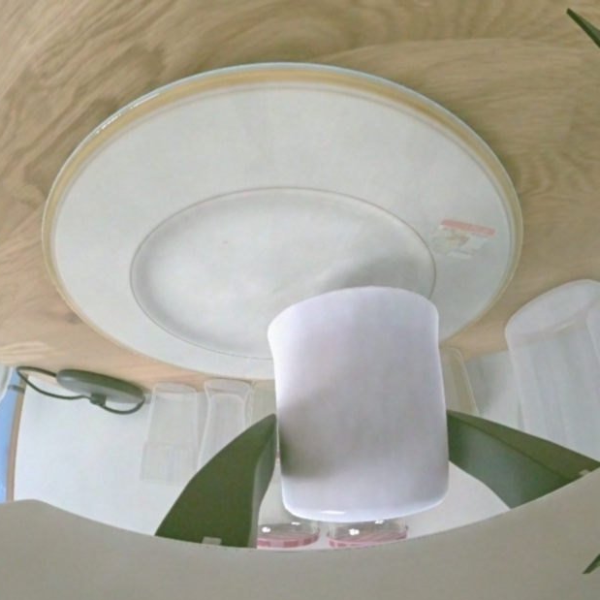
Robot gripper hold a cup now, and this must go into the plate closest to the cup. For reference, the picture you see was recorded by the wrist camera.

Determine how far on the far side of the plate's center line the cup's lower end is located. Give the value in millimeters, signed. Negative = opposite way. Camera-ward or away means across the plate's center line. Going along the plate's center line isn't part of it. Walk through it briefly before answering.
Leading end at (353, 333), plate at (282, 321)
Gap along the axis ≈ 15.3 mm
Pushed straight in, it lands at (350, 306)
Its miss has a component of 10.9 px toward the camera
Scale that way ≈ 0.87 px/mm
Offset = 10.9 / 0.87 = 12.5 mm
Answer: -12.5
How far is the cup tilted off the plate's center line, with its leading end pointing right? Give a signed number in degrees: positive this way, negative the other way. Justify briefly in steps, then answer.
Leading end at (353, 333)
50 mm back along its center line: (363, 435)
If it were straight, that would be at (364, 435)
The difference has a component of 1.1 px left
At about 2.24 px/mm, that's 1.1 / 2.24 = 0.5 mm
Its tail end leans asin(0.5 / 50) = 1° that way, so its leading end points right
Answer: +1
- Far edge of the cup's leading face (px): (348, 361)
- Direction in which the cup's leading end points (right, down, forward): [-0.01, -0.87, 0.49]
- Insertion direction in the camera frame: [-0.02, -0.88, 0.48]
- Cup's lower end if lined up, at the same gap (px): (282, 347)
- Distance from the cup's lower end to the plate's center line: 39.1 mm
